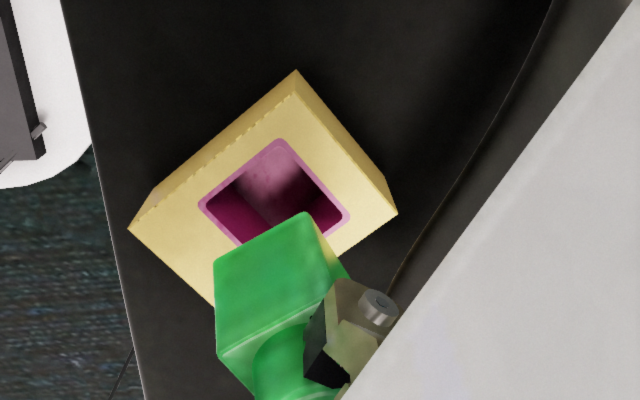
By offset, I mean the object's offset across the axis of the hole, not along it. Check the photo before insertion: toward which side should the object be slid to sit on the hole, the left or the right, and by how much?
The left, 4.6 mm
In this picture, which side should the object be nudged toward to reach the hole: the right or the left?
It should be nudged toward the left.
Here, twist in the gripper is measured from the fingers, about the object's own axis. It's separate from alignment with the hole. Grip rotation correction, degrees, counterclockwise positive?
+33°
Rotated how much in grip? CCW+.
-33°
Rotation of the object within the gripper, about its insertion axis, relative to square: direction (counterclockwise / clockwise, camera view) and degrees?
clockwise, 33°
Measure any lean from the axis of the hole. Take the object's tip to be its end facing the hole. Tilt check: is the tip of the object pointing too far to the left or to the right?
left
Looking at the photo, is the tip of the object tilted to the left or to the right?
To the left.
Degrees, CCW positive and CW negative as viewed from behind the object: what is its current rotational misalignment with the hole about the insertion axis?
-11°
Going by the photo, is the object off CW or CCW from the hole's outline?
It's off 11° CW.
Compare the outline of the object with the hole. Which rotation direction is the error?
Clockwise
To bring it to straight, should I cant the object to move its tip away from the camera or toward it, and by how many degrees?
Tip away from the camera, 4°
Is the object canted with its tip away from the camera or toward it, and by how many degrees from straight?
Tip toward the camera, 4°
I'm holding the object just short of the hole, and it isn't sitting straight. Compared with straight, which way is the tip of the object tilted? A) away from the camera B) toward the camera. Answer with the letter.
B
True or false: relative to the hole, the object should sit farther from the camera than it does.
False
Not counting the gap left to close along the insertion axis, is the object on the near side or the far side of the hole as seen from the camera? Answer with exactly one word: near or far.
far
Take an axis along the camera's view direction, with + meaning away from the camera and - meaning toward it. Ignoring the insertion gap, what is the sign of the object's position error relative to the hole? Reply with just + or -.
+
